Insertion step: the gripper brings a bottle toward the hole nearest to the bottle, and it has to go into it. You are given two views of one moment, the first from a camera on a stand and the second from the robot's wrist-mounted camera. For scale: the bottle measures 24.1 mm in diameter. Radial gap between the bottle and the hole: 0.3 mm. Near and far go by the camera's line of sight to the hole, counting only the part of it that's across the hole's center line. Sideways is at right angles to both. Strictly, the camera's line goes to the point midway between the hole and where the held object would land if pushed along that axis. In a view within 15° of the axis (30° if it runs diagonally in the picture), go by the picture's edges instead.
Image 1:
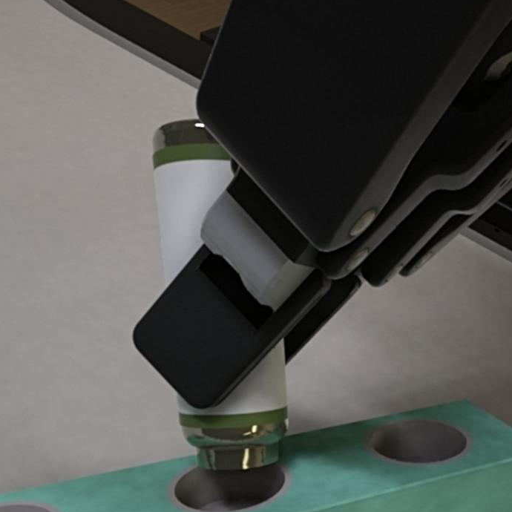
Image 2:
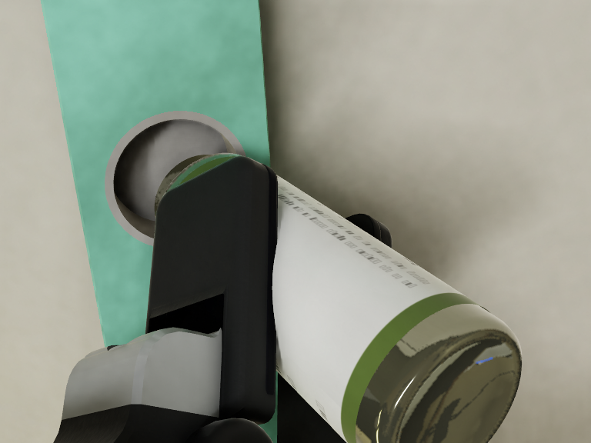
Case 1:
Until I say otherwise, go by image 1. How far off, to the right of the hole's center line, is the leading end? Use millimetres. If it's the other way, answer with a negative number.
2

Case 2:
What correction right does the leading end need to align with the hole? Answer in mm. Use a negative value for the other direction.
-2

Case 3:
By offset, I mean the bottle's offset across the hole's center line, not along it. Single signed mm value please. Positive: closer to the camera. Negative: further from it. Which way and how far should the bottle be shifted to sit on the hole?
3

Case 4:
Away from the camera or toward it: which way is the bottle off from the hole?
away

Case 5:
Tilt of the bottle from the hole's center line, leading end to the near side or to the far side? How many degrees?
Near side, 15°

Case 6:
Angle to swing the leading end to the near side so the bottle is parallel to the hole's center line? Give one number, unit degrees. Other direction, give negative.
-15
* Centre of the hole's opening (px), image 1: [230, 482]
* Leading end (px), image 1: [238, 460]
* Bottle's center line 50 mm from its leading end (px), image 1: [219, 230]
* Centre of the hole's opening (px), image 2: [179, 182]
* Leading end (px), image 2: [199, 200]
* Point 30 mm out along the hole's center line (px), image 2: [214, 241]
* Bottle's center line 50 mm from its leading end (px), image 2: [362, 333]
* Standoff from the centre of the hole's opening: 4 mm
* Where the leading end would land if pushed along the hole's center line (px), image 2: [195, 194]
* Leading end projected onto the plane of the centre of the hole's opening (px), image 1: [240, 474]
